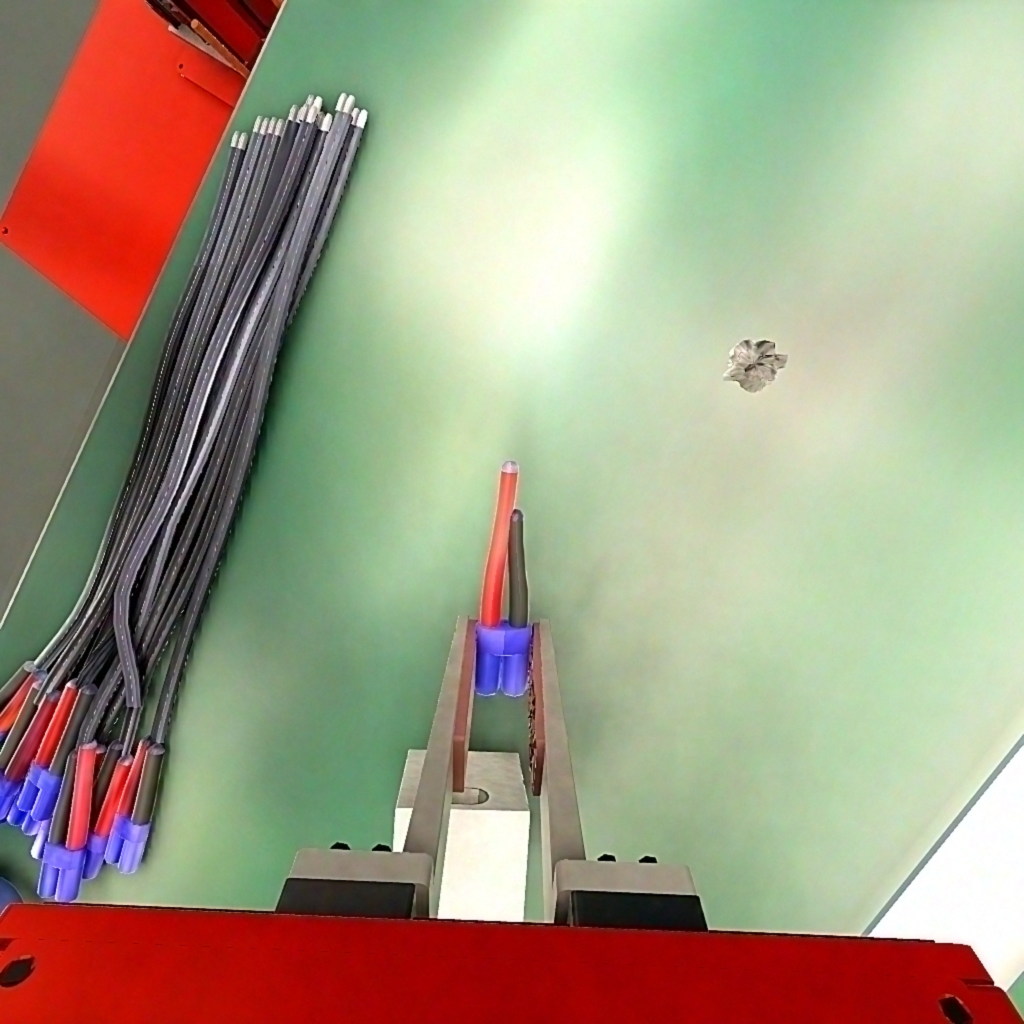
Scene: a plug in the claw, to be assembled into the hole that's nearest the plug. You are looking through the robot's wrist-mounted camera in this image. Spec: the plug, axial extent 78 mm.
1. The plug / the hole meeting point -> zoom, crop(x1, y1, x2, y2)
crop(300, 430, 740, 870)
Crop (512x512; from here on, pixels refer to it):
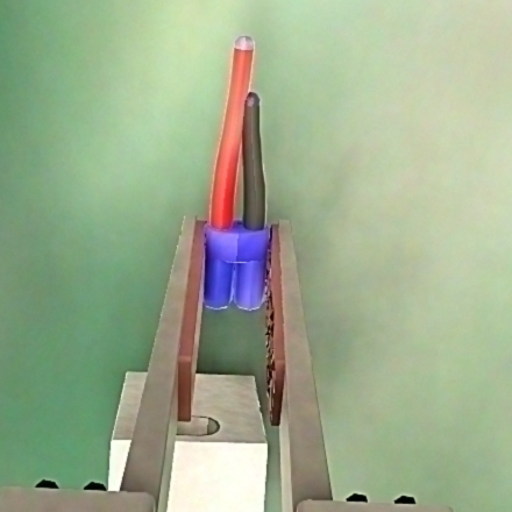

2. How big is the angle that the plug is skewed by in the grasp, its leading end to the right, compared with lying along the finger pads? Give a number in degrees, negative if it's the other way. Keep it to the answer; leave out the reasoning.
-0.8

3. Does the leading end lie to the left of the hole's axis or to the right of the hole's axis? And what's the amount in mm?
12 mm right

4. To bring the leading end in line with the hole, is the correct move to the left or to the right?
left

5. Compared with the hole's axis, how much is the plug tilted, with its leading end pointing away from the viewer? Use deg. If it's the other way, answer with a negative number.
+15.5

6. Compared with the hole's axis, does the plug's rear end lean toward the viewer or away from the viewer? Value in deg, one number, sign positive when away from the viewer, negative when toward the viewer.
-15.5

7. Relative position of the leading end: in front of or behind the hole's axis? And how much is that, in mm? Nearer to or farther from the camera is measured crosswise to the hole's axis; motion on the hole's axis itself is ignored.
4 mm behind

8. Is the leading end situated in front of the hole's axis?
no

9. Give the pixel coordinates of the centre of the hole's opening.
(182, 425)

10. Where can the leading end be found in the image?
(232, 301)

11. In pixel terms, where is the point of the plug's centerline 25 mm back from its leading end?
(237, 223)

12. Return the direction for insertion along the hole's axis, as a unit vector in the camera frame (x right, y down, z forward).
[-0.06, 1.00, 0.03]

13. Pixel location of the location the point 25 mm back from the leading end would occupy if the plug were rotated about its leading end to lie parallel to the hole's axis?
(237, 215)

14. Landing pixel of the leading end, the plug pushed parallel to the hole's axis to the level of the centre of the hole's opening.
(225, 420)
